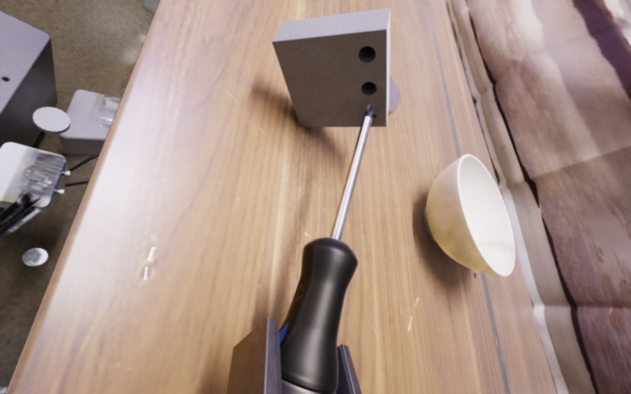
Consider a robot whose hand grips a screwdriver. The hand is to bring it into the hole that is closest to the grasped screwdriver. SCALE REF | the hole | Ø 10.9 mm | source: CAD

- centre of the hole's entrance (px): (368, 88)
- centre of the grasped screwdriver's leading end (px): (371, 104)
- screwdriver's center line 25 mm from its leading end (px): (364, 132)
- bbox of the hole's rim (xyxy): [361, 82, 376, 95]
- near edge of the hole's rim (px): (370, 82)
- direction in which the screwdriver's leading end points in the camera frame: [0.28, -0.86, 0.43]
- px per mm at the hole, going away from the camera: 1.2
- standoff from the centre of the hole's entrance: 18.2 mm
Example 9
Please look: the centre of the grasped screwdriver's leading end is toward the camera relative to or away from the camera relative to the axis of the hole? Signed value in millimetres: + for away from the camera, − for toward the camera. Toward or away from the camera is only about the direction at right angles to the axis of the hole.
-1.7
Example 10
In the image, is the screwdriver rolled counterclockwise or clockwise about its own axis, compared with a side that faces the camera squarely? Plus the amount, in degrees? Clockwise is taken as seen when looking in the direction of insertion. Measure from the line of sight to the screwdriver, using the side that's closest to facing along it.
Can't tell exactly from this view: probably between 6.0° clockwise and 27.0° counterclockwise. I'd look again from closer, or from another side.
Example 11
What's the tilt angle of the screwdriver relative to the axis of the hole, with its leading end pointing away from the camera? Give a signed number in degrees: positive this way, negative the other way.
-4.8
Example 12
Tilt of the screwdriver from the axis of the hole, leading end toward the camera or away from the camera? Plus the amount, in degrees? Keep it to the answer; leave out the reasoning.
toward, 4.8°
